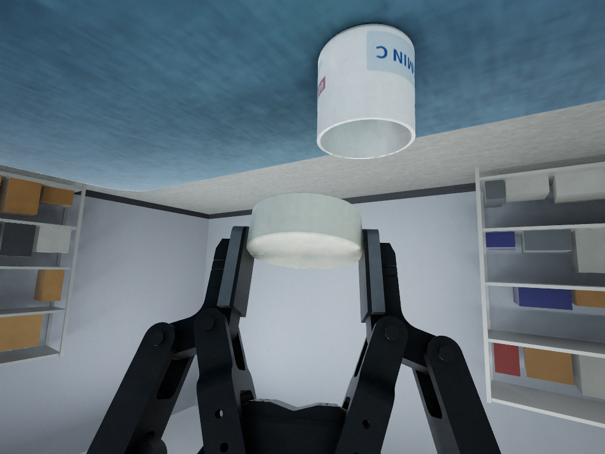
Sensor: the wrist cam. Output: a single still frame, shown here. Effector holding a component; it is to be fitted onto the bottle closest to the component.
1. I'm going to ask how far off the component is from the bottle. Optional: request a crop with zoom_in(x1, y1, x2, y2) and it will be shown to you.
zoom_in(180, 0, 540, 360)
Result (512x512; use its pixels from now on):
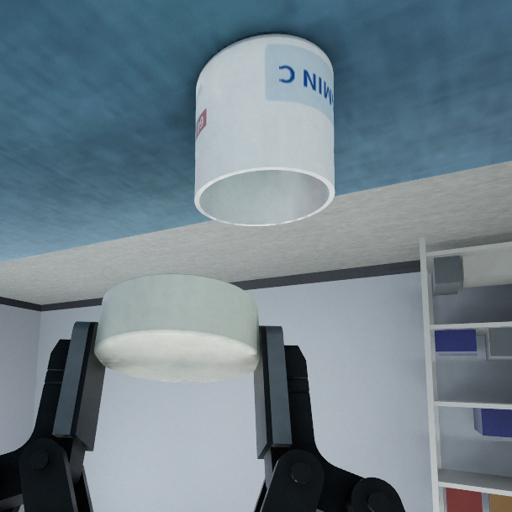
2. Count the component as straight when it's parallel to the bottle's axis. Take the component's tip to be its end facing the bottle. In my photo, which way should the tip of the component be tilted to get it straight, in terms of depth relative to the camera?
Toward the camera
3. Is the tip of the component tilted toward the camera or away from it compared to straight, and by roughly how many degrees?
Away from the camera, 14°
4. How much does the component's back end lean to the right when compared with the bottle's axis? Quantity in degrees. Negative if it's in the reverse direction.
0
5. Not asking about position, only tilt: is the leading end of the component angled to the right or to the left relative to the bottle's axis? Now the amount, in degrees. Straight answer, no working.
0°
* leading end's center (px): [179, 310]
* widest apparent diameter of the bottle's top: 141 px
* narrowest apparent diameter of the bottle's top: 59 px
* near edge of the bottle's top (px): [270, 166]
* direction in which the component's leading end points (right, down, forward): [0.05, -0.93, 0.37]
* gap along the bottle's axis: 40.2 mm
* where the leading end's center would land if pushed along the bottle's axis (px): [182, 199]
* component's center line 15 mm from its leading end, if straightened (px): [178, 353]
